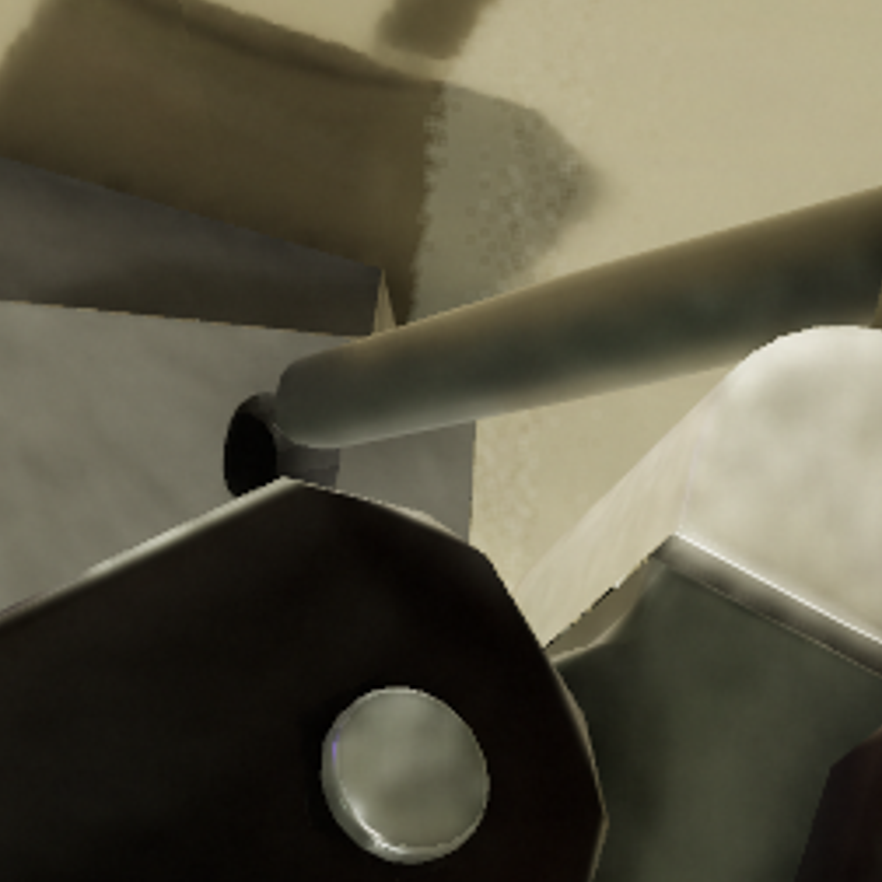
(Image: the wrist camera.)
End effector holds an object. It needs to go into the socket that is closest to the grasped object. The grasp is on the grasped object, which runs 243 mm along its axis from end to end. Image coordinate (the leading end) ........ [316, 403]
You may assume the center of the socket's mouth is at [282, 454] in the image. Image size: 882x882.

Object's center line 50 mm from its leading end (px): [471, 363]
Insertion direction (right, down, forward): [-0.32, 0.17, 0.93]
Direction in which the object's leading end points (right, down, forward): [-0.23, 0.16, 0.96]
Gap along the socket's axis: 2.7 mm
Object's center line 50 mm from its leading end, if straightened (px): [539, 354]
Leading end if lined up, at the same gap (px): [292, 453]

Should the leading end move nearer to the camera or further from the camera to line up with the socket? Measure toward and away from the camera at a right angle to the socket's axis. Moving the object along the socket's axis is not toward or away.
Nearer

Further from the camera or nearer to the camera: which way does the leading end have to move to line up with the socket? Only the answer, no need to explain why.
Nearer

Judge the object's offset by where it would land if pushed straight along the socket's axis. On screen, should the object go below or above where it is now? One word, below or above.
below

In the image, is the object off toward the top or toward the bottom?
Top

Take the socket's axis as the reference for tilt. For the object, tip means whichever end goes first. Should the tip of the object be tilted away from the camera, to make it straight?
No

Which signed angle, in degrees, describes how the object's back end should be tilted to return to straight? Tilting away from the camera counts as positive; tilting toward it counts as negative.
+6°
